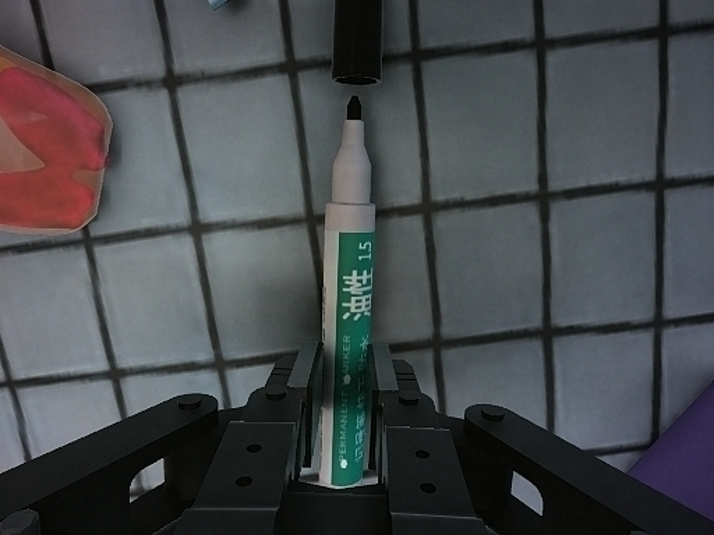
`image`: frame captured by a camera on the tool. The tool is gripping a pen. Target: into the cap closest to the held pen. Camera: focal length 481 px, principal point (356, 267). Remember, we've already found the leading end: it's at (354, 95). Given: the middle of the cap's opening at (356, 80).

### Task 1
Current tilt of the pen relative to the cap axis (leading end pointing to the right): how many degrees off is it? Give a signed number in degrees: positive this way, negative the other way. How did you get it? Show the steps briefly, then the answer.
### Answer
Leading end at (354, 95)
50 mm back along its center line: (348, 263)
If it were straight, that would be at (350, 262)
The difference has a component of 1.5 px to the left
At about 3.2 px/mm, that's 1.5 / 3.2 = 0.5 mm
Its rear end leans asin(0.5 / 50) = 1° that way, so its leading end points to the right
=> 1
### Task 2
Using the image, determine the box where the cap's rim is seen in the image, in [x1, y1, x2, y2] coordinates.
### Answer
[336, 77, 376, 84]
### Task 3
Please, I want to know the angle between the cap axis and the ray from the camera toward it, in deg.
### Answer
80°
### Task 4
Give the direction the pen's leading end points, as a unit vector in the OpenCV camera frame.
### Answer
[0.04, -0.98, -0.18]
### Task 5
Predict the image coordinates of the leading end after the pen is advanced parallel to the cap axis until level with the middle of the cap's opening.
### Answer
(355, 79)
